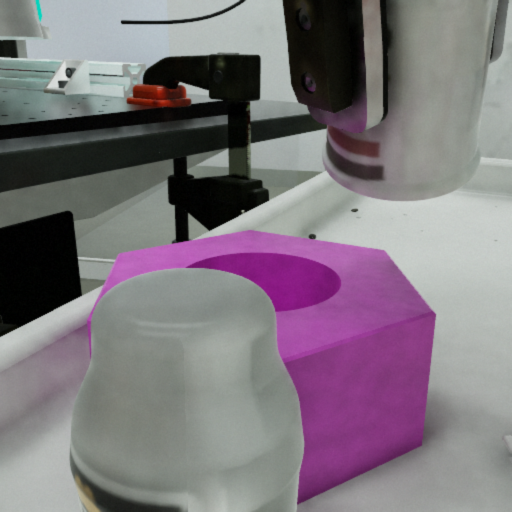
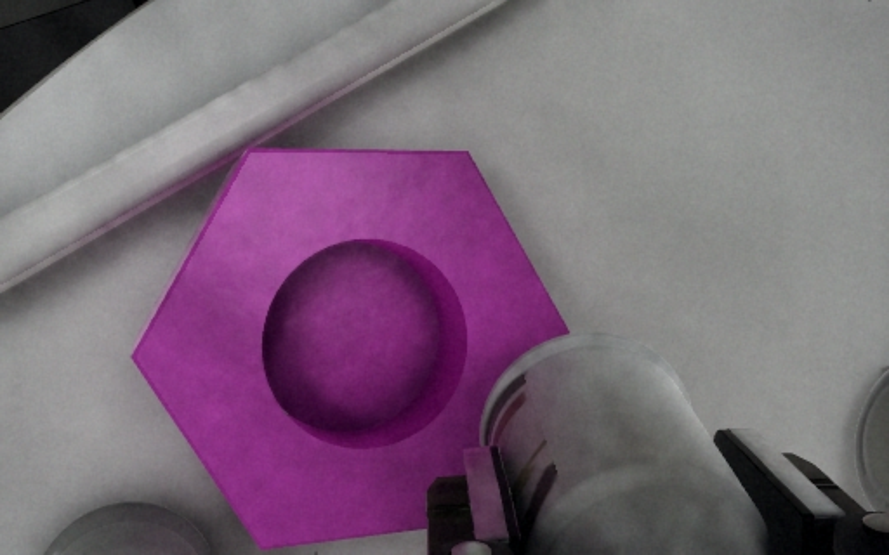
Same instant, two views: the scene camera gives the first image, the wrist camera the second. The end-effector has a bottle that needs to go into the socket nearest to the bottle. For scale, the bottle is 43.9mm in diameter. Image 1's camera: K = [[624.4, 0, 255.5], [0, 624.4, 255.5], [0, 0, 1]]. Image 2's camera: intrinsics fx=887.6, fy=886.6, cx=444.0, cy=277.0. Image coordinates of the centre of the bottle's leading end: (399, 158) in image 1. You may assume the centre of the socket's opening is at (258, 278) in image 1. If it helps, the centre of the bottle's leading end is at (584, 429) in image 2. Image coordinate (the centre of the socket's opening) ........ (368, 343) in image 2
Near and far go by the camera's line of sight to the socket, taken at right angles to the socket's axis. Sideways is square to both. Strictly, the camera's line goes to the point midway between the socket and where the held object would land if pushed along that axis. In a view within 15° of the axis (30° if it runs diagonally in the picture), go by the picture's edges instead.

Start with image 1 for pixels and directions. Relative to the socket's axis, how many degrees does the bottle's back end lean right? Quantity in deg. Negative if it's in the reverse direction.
-3
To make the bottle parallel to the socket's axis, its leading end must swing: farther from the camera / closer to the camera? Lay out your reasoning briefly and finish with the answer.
If it were straight, the bottle would be seen about 80° from end-on
It's seen about 58° from end-on
Its back end leans 80 - 58 = 22° closer to the camera, so its leading end points farther from the camera
Final answer: closer
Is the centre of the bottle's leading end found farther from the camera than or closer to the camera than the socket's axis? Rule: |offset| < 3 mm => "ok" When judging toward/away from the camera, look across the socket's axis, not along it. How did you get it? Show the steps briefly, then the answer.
Image 1: leading end at (399, 158), socket at (258, 278)
Image 2: leading end at (584, 429), socket at (368, 343)
Let g be the gap along the axis, d the offset away from image 1's camera, and s the offset to the right in image 1
s ≈ 39.2 mm
In image 1 it looks 34.9 mm out along the axis: 0.93 g + 0.36 d - 0.04 s = 34.9
In image 2 it looks 0.9 mm across the axis (down is positive): -0.96 d + 0.29 s = 0.9
Solving: g = 35.0 mm, d = 10.9 mm
Final answer: farther
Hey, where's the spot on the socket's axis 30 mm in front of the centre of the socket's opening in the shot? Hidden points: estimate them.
(259, 178)
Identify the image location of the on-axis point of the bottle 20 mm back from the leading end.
(404, 93)
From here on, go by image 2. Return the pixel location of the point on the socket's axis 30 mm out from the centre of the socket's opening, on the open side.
(404, 357)
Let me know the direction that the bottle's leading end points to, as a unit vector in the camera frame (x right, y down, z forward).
[-0.04, -0.28, 0.96]
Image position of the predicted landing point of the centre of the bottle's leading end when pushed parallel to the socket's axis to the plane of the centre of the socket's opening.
(518, 403)
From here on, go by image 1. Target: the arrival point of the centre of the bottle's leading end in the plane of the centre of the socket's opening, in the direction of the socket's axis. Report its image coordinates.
(389, 272)
